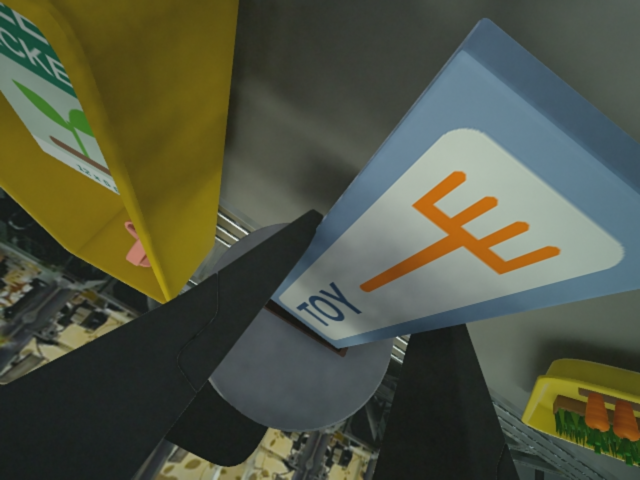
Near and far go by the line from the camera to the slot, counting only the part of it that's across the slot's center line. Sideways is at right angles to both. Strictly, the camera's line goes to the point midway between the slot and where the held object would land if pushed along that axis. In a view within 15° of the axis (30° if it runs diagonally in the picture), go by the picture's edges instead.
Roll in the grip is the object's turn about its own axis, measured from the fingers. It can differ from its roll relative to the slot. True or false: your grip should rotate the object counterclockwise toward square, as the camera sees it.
True
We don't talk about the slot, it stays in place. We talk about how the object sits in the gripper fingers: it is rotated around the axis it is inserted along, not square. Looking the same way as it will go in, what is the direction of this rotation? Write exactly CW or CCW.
CW
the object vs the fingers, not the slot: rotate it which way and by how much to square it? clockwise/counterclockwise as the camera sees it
counterclockwise, 6°
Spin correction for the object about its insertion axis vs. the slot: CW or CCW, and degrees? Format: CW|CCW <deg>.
CCW 5
